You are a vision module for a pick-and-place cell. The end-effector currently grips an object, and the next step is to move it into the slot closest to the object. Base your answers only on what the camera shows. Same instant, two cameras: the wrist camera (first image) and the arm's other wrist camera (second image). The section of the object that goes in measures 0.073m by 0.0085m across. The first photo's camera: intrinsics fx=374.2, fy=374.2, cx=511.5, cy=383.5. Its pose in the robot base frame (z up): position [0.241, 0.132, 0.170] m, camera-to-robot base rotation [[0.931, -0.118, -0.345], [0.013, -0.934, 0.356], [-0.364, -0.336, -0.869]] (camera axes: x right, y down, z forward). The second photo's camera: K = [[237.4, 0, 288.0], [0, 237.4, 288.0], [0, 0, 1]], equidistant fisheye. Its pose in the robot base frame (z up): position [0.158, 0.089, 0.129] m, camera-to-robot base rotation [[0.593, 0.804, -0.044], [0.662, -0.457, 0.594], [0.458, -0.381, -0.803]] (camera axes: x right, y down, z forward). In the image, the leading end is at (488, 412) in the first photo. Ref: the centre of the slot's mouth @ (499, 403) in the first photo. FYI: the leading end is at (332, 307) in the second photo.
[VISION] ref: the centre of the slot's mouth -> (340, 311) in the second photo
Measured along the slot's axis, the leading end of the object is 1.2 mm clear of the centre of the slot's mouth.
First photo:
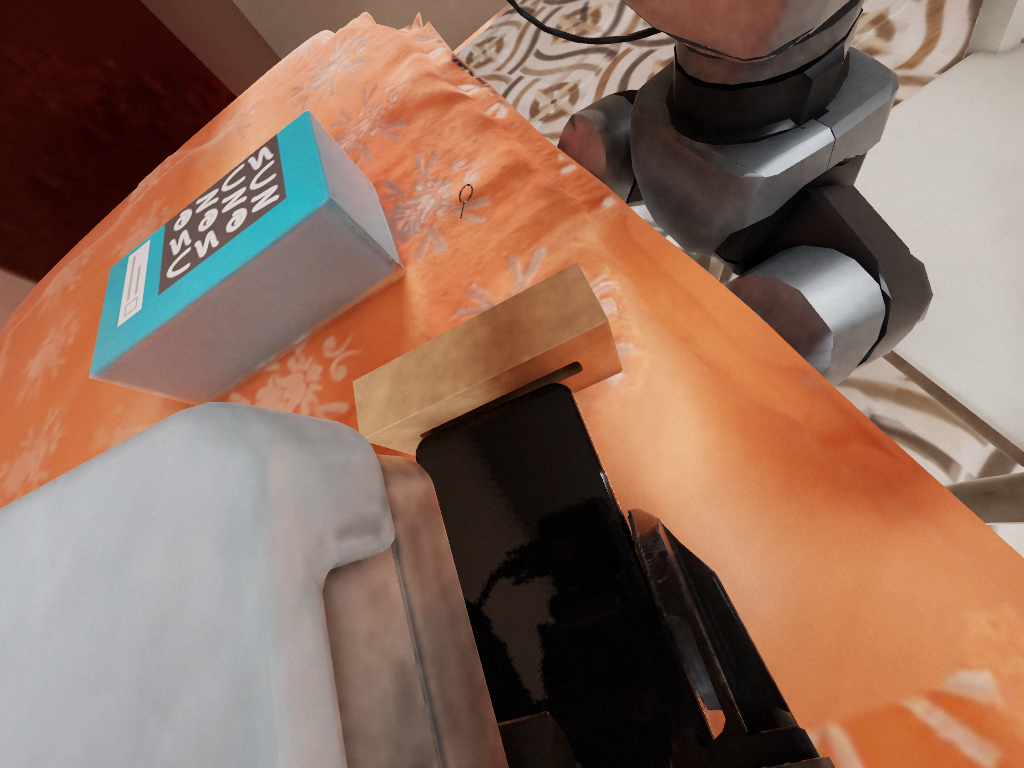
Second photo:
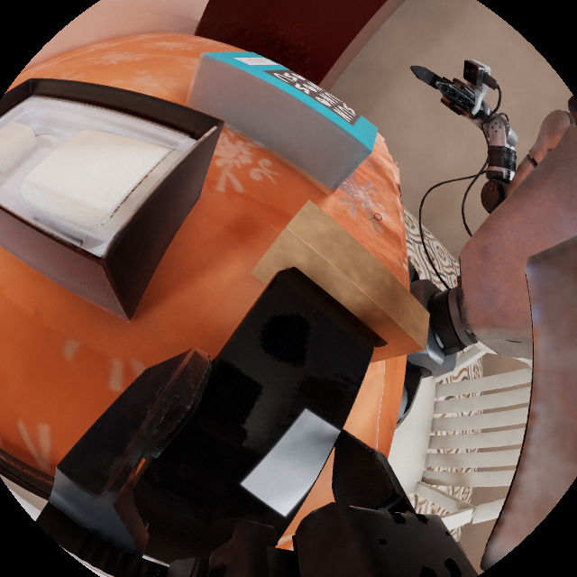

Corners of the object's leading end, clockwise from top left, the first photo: (417, 438), (557, 378), (561, 384), (427, 442)
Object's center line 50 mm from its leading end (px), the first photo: (524, 532)
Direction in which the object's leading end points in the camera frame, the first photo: [-0.30, -0.87, 0.40]
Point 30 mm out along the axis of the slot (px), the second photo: (321, 356)
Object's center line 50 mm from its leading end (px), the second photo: (290, 387)
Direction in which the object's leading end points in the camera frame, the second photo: [0.47, -0.70, 0.54]
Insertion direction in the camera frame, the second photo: [0.43, -0.70, 0.58]
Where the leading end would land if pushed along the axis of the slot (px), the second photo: (332, 305)
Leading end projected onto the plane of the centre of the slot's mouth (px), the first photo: (487, 409)
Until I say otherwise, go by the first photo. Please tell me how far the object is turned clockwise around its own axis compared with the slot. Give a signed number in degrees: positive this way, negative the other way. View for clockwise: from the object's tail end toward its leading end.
1
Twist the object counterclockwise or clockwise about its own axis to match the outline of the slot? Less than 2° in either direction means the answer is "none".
none
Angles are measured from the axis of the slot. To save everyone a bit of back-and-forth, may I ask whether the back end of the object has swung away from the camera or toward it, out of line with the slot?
Away
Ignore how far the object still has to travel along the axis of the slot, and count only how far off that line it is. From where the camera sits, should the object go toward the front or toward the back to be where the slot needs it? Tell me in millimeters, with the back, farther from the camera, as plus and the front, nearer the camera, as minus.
-2.0 mm
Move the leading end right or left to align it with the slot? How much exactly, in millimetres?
Right, 5.5 mm
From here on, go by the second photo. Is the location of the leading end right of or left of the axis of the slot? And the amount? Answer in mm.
Left, 5.3 mm
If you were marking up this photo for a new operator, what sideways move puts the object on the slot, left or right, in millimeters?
Right, 5.3 mm
